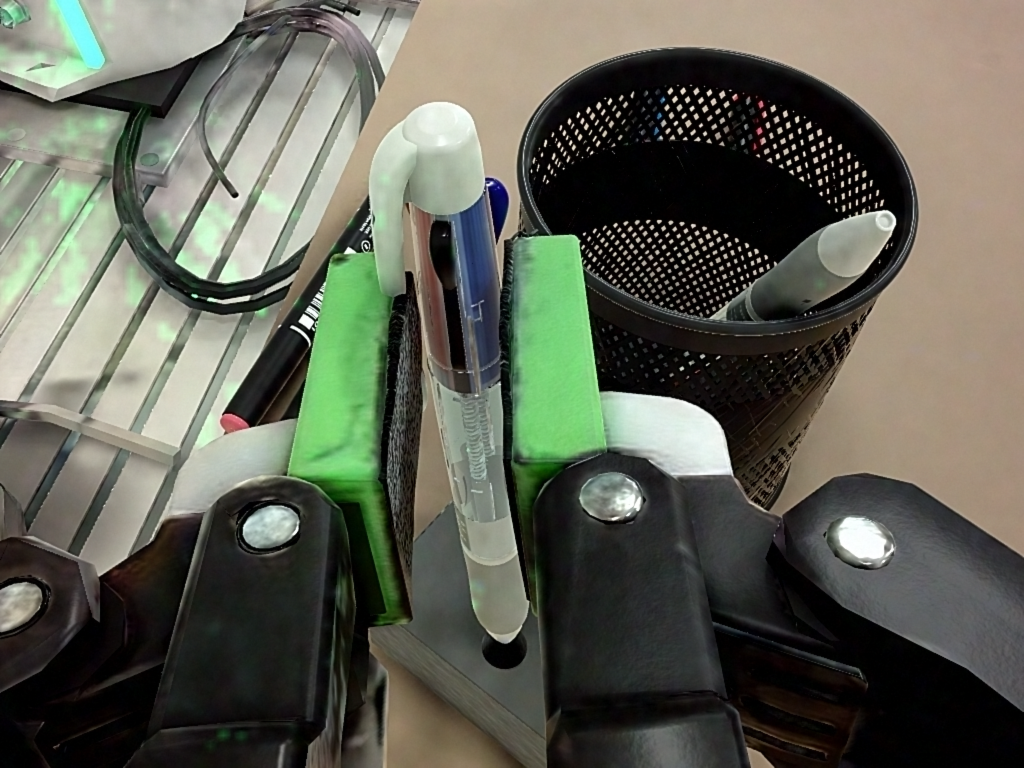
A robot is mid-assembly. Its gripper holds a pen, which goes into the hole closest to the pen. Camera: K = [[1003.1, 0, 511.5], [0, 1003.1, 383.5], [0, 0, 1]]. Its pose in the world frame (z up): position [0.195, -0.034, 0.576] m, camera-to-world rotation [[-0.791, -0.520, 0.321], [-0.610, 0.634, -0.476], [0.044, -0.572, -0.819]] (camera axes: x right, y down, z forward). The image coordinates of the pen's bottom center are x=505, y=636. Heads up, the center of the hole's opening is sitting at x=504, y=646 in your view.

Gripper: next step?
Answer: Swing the pen's back end 4° right and 3° to the far side, pivoting on its bottom. Then slide it straight in.

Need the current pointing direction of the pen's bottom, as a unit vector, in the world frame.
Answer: [-0.04, -0.08, -1.00]

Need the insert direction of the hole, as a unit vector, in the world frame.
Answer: [0.00, 0.00, -1.00]

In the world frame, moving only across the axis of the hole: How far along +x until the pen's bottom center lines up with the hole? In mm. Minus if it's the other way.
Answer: 0.0

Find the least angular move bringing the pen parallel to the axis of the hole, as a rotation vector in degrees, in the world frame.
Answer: [5, -2, 0]
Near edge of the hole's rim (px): x=501, y=669
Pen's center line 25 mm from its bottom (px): x=499, y=593
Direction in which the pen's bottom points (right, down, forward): [0.04, 0.54, 0.84]

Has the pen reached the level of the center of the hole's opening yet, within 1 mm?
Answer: No
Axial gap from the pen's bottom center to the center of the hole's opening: 6.5 mm
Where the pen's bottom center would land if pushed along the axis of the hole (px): x=504, y=647
